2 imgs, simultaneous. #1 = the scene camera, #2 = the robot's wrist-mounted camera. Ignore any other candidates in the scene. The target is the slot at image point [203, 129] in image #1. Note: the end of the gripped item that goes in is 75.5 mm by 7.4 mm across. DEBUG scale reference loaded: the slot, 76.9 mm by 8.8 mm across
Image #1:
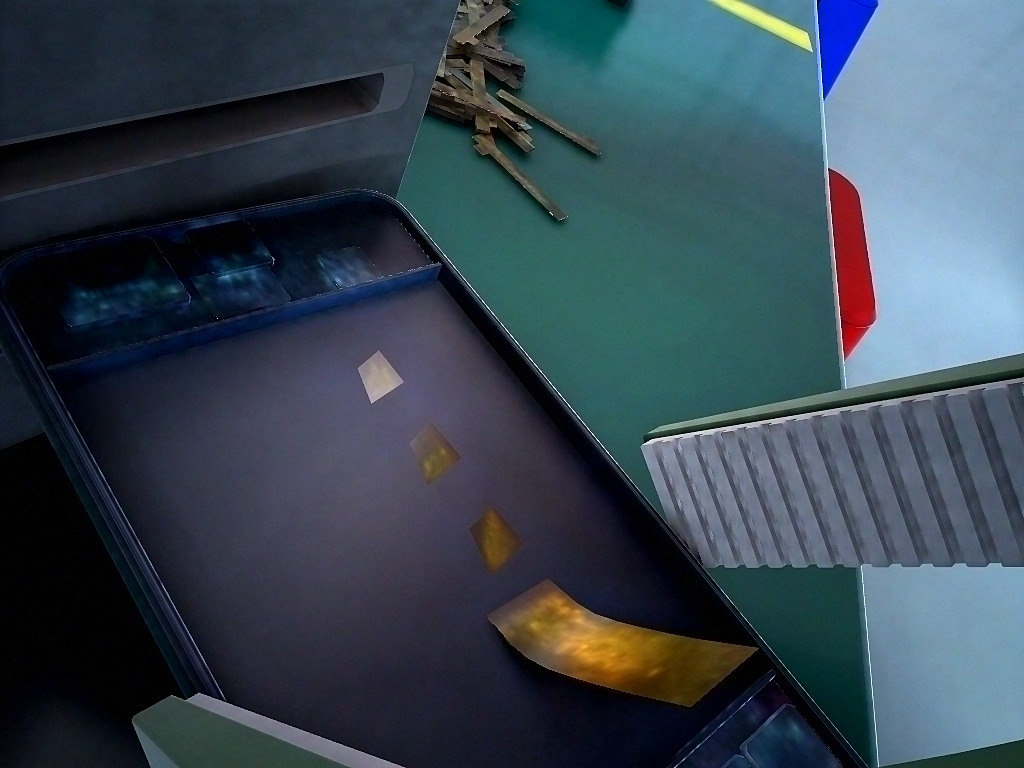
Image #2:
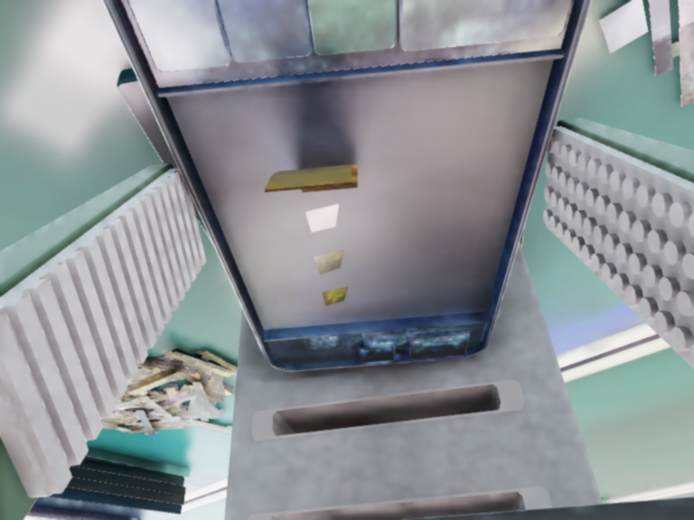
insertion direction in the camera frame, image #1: [-0.67, -0.69, 0.27]
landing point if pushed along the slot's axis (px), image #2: x=378, y=361
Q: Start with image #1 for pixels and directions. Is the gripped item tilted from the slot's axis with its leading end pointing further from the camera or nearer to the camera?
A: further
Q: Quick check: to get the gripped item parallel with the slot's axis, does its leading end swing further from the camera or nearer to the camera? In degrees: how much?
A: 4 degrees nearer
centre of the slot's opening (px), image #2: x=382, y=410
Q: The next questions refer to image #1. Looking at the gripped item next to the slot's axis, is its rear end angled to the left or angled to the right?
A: left
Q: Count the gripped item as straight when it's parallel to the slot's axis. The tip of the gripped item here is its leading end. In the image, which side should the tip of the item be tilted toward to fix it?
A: Left
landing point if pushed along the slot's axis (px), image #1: x=193, y=212
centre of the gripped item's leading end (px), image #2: x=377, y=356
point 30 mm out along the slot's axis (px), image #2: x=367, y=373
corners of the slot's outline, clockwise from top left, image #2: x=273, y=411, x=496, y=383, x=502, y=409, x=272, y=436
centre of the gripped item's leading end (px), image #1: x=205, y=226
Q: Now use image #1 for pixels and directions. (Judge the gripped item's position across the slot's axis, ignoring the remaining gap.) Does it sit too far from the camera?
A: Yes.
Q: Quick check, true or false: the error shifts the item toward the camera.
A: False
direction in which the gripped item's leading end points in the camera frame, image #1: [-0.59, -0.73, 0.35]
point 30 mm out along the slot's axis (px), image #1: x=315, y=248
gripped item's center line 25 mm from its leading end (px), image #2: x=374, y=321
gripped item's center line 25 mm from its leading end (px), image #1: x=274, y=326
